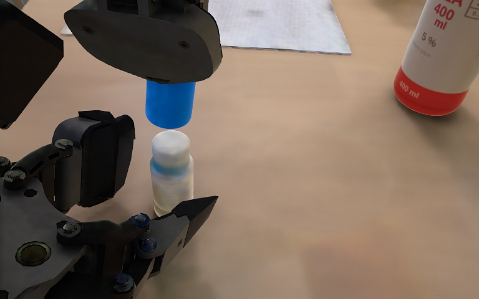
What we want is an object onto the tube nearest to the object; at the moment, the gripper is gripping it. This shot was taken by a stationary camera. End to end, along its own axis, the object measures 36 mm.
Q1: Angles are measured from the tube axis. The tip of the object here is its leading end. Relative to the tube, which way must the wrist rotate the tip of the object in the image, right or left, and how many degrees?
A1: Right, 5.6 degrees
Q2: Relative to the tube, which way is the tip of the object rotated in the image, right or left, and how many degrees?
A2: Left, 5.6 degrees
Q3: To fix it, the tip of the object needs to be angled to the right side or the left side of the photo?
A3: It needs to be angled to the right side.
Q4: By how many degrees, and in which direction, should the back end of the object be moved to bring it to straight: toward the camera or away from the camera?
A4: 3.1°, away from the camera
